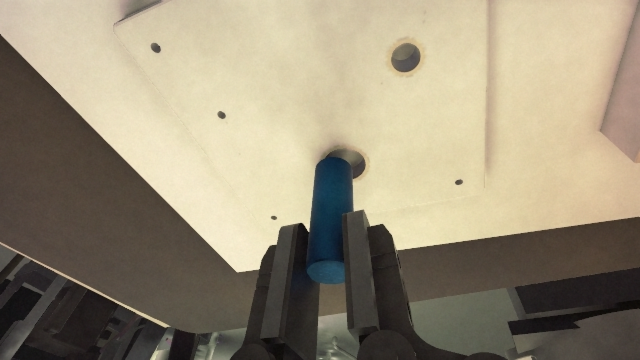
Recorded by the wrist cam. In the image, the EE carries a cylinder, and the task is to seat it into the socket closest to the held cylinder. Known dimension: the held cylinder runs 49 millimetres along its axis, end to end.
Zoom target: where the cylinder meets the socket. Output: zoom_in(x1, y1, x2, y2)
zoom_in(200, 140, 400, 340)
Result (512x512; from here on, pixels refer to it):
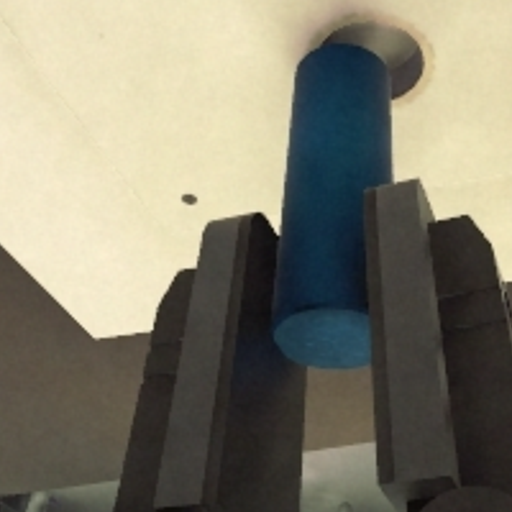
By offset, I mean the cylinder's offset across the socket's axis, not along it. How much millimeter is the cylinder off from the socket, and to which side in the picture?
4 mm to the left
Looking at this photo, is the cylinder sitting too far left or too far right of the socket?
It's sitting too far left.
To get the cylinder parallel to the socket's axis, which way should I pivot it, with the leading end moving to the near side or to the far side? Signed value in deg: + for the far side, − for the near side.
0
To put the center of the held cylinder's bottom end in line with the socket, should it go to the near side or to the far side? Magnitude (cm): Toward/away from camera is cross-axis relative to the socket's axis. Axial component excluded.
Near side, 0.2 cm
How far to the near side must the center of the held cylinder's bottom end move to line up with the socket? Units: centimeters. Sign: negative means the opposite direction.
+0.2
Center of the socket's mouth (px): [369, 65]
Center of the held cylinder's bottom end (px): [342, 77]
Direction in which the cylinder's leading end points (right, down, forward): [0.05, -0.68, 0.73]
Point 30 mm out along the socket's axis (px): [367, 205]
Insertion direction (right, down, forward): [0.07, -0.68, 0.73]
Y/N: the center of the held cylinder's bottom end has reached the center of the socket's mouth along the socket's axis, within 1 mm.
Yes
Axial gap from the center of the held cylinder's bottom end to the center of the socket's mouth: 0.1 cm
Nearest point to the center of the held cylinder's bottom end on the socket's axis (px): [369, 67]
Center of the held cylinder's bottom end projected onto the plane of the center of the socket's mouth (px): [342, 74]
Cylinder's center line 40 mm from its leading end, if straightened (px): [332, 278]
